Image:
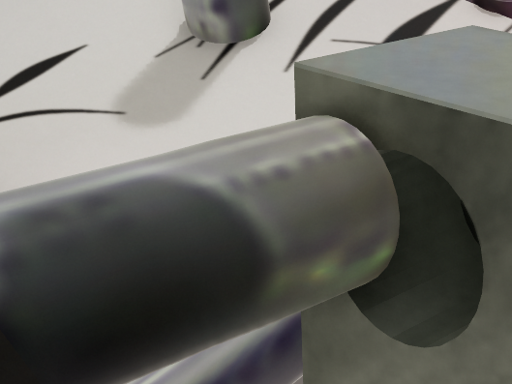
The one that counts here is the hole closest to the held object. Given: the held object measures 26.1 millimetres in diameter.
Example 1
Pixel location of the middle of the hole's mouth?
[401, 251]

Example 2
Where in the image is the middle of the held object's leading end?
[335, 202]

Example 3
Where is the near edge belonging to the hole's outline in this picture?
[474, 226]

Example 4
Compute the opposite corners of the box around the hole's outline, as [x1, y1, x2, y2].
[328, 149, 483, 347]

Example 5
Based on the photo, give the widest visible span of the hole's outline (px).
205 px

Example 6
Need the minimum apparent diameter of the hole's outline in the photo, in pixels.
142 px

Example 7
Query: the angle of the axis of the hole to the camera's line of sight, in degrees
46°

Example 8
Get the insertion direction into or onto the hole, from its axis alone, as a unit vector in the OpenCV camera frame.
[0.62, -0.36, 0.69]

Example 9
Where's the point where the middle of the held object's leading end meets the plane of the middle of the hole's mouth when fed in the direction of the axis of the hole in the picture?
[347, 198]

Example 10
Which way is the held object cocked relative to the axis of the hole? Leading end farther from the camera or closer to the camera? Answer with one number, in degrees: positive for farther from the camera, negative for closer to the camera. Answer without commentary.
1

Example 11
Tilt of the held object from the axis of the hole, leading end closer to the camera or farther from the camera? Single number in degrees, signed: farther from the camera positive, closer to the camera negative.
1

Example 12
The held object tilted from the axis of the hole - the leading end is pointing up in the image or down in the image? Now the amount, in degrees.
Down, 1°

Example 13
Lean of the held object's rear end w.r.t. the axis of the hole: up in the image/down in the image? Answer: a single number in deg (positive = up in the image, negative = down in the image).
1

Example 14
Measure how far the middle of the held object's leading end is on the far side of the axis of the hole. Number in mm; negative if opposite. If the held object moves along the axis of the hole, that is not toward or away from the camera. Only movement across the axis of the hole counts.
6.8

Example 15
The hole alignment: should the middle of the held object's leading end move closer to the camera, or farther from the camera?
Closer
